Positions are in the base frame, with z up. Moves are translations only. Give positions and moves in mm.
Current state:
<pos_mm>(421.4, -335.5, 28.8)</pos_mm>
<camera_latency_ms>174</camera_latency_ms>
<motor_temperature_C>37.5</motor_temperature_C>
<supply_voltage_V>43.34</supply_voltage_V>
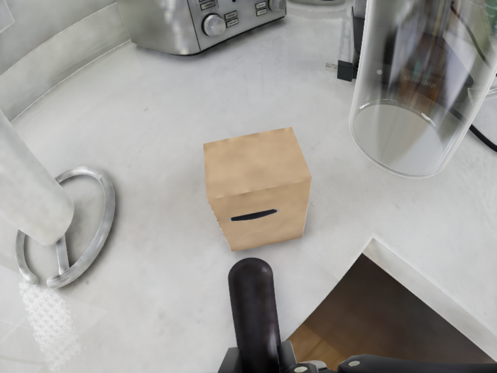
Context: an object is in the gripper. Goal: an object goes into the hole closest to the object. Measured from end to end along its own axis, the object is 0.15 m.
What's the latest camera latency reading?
174 ms
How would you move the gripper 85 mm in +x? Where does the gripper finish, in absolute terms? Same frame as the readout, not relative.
(506.4, -335.5, 28.8)
